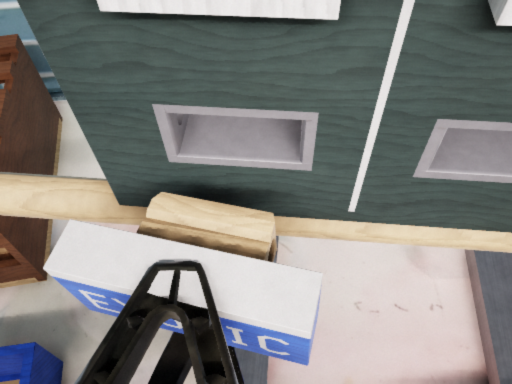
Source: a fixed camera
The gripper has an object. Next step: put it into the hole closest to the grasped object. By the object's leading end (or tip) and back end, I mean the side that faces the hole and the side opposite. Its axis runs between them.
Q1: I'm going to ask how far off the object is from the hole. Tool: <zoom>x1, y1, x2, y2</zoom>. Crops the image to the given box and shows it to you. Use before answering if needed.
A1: <zoom>60, 74, 370, 384</zoom>
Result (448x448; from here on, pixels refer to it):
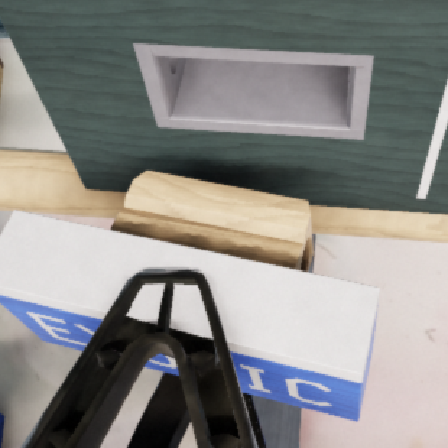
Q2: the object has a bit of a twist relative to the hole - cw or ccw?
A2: ccw
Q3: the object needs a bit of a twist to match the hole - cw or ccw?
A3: cw
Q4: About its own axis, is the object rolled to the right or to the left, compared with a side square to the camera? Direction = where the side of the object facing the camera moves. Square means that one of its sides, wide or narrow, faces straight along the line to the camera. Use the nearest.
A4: Left
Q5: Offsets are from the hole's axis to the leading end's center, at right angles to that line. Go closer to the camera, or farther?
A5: Closer.
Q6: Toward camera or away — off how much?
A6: 16 mm away from the camera.
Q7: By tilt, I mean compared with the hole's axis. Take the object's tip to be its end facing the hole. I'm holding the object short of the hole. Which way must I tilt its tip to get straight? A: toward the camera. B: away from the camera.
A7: B
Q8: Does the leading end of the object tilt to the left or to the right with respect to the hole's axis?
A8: Right
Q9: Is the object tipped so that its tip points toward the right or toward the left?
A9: Its tip points toward the right.
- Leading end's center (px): (230, 202)
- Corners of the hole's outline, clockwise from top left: (154, 57), (353, 67), (348, 128), (170, 117)
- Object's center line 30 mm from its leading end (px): (186, 326)
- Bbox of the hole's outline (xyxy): [154, 57, 353, 128]
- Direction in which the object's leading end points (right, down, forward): [0.26, -0.82, 0.52]
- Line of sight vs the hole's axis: 50°
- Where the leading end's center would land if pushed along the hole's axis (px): (241, 134)
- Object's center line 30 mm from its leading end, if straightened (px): (208, 329)
